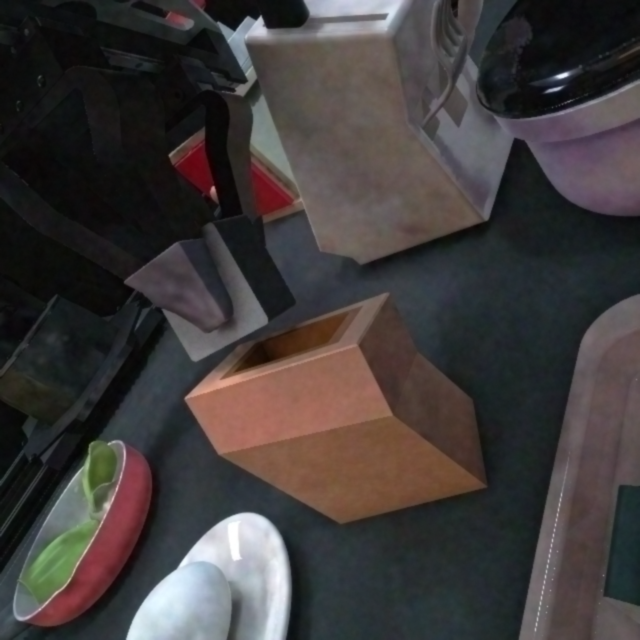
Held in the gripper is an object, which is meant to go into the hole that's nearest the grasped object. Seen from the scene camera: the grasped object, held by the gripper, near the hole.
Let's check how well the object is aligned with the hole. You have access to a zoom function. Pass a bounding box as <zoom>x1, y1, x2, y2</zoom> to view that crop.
<zoom>90, 170, 420, 500</zoom>
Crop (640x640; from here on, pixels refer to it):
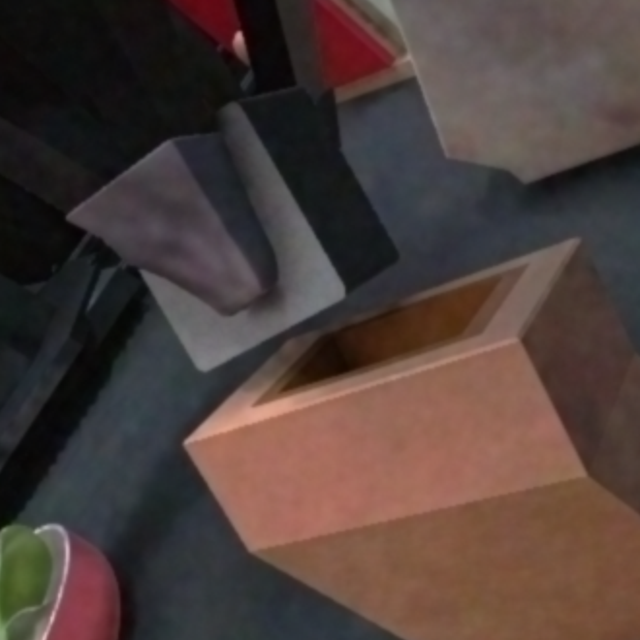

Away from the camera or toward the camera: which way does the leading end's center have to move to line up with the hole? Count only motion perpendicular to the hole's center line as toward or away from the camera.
toward

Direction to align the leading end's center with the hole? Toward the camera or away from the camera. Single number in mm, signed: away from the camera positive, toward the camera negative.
-13.8

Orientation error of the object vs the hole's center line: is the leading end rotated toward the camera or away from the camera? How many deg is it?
toward, 9.5 deg
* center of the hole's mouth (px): [390, 335]
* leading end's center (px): [302, 317]
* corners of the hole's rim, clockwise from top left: [333, 334], [504, 275], [460, 336], [274, 395]
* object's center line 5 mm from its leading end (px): [288, 293]
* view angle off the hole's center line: 75.0 deg
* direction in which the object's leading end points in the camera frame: [0.49, 0.87, 0.09]
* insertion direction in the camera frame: [0.44, 0.86, 0.25]
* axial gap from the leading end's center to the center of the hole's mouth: 7.3 mm
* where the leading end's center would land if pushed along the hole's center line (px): [321, 351]
